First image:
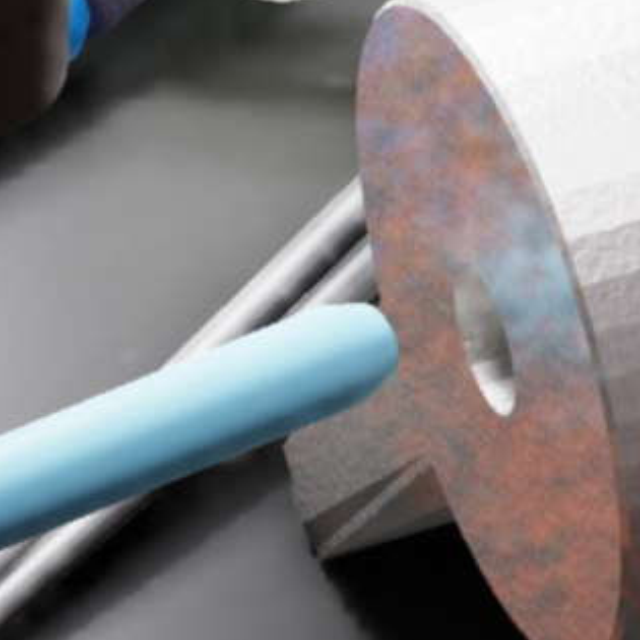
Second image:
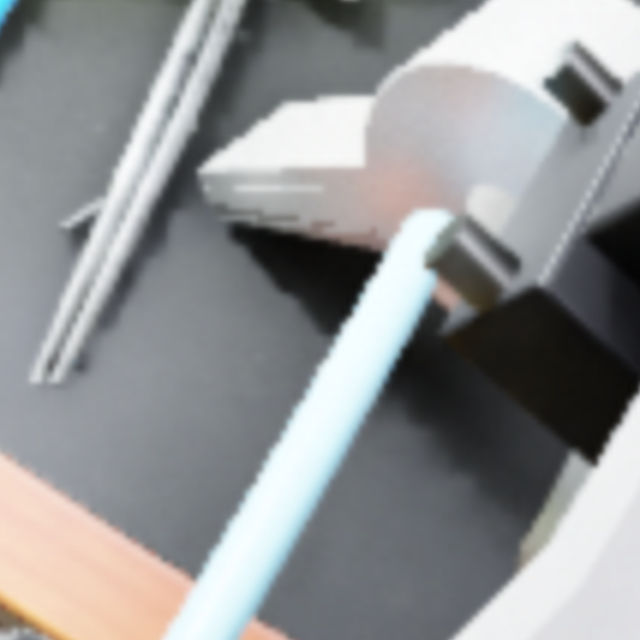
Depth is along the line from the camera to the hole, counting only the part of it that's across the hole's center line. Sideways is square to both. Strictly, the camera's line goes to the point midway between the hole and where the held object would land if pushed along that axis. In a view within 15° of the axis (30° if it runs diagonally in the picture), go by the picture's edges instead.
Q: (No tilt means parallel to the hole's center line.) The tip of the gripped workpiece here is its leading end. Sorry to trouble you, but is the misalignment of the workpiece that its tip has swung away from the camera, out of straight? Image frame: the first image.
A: Yes
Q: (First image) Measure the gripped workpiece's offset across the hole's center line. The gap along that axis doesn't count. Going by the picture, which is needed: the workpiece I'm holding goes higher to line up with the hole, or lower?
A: lower
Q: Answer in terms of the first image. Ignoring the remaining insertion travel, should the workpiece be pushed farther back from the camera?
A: No.
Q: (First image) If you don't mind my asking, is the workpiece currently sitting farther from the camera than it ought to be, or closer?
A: farther
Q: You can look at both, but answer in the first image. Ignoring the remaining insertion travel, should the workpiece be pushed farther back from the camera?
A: No.
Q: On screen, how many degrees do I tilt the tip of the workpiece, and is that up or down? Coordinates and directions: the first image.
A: 5°, down
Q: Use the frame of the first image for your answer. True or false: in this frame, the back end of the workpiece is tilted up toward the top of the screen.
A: False
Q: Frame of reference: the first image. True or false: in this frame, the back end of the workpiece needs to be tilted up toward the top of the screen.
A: True
